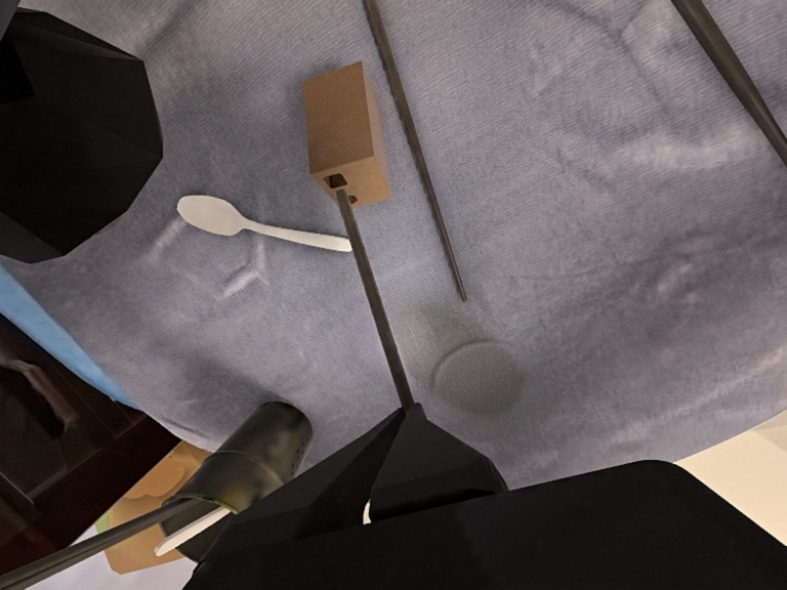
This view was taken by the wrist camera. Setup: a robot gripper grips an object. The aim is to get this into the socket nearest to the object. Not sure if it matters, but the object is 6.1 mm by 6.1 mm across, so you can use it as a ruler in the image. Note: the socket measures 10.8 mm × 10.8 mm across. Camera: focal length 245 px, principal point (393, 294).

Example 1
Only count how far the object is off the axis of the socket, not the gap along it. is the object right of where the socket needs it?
yes

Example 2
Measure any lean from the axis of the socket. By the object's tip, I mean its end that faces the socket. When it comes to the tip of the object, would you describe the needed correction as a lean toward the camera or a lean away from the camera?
Toward

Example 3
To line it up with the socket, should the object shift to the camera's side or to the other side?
the other side

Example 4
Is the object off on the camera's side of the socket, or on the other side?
the camera's side

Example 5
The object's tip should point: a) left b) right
b

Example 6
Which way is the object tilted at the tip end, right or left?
Left

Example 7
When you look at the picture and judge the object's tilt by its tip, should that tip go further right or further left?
The tip should go further right.
